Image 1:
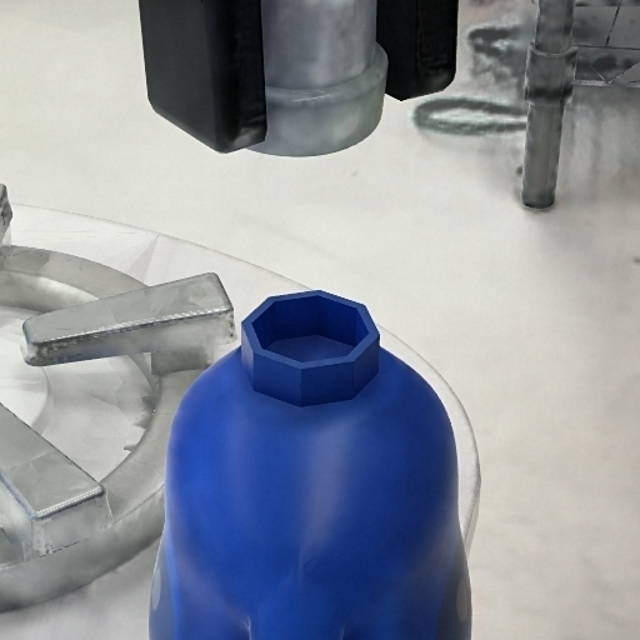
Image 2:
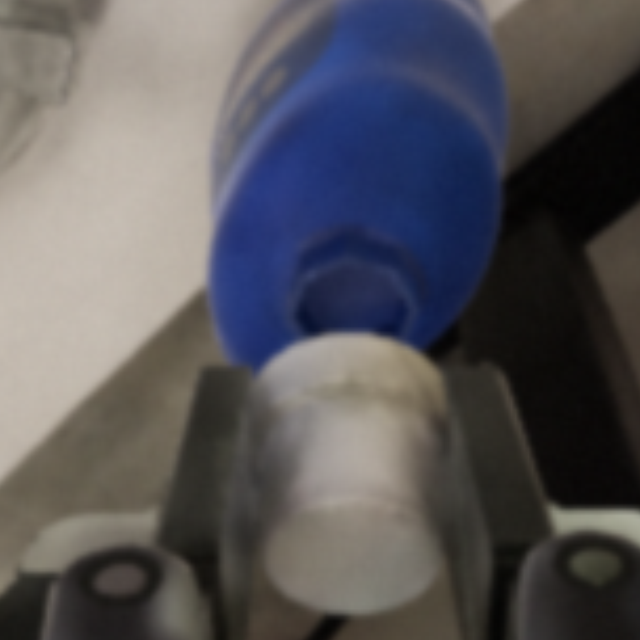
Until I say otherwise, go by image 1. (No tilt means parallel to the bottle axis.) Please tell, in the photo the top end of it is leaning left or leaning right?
right
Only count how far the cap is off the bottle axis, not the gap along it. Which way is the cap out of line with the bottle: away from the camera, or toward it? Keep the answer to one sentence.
It is out of line away from the camera.
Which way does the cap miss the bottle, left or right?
left
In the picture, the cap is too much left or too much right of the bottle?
Too much left
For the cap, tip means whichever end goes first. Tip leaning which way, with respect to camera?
Away from the camera.
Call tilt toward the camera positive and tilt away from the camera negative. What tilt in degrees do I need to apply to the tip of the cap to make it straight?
+5.4°
